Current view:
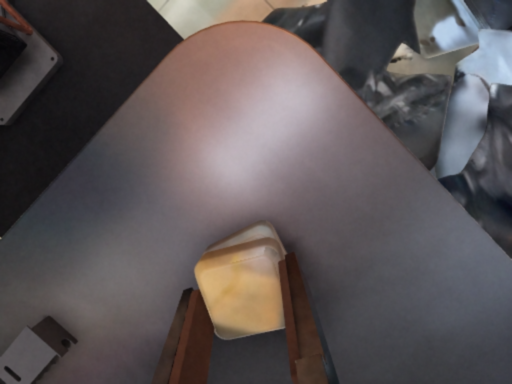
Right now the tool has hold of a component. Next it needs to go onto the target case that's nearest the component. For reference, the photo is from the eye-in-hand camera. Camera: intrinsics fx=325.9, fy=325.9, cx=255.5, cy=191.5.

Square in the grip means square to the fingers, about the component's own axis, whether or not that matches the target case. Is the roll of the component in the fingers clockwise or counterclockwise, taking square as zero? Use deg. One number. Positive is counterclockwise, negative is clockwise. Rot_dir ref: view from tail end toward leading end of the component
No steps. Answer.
-5
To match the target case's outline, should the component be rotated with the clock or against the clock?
against
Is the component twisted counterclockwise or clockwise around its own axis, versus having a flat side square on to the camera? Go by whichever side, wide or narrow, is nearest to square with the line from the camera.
counterclockwise
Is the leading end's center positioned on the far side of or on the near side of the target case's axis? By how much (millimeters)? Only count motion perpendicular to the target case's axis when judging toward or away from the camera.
1.7 mm to the far side
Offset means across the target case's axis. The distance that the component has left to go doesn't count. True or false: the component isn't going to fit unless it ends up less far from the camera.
True
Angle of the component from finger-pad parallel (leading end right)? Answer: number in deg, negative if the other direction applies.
0
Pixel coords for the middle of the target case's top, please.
[248, 277]
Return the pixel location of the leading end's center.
[248, 282]
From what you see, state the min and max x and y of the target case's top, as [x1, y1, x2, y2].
[199, 229, 298, 323]
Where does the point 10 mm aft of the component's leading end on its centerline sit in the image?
[245, 294]
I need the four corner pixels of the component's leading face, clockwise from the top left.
[197, 254], [277, 233], [300, 310], [222, 328]
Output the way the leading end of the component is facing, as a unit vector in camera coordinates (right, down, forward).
[0.10, -0.16, 0.98]
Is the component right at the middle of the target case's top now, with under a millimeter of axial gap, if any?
yes
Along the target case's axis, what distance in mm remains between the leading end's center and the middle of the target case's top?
0.9 mm
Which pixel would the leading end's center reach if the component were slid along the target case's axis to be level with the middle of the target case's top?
[248, 281]
